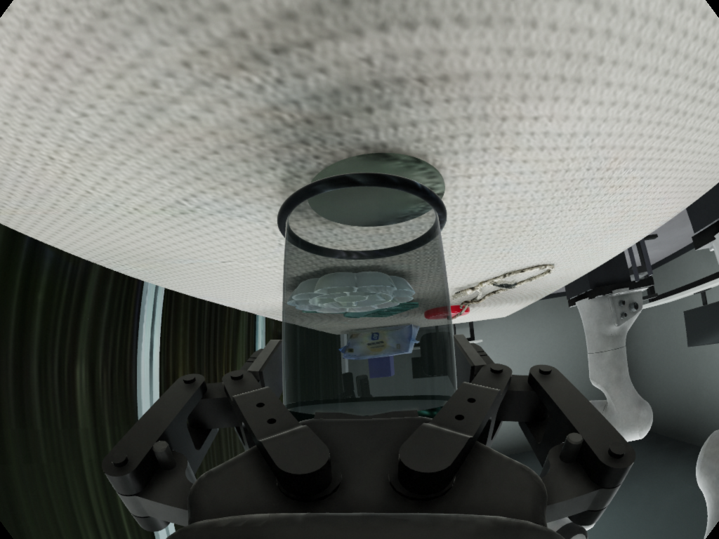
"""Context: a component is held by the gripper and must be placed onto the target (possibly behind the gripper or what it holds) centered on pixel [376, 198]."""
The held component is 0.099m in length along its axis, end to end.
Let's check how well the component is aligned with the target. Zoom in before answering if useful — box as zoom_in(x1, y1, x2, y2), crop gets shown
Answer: zoom_in(170, 110, 530, 470)
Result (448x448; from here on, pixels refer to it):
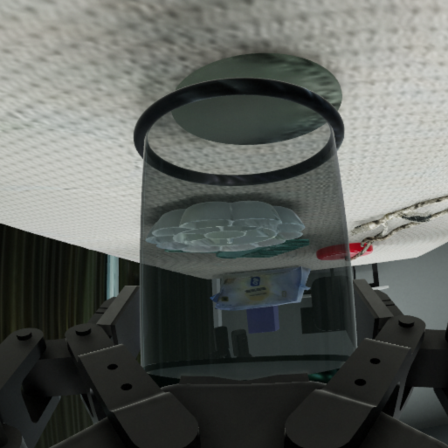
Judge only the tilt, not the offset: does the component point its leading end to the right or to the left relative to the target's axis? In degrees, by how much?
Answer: 1° right
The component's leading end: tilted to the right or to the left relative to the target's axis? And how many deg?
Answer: 1° right
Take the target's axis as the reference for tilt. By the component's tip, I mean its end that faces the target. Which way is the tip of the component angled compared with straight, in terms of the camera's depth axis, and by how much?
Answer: Away from the camera, 3°
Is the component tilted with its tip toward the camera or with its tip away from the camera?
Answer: It's tilted 3° with its tip away from the camera.
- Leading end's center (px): [238, 137]
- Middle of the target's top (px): [257, 109]
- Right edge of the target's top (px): [341, 105]
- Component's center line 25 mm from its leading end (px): [240, 190]
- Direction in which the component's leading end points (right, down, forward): [-0.04, -0.94, 0.34]
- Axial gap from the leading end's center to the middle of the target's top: 13.4 mm
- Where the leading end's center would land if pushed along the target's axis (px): [236, 110]
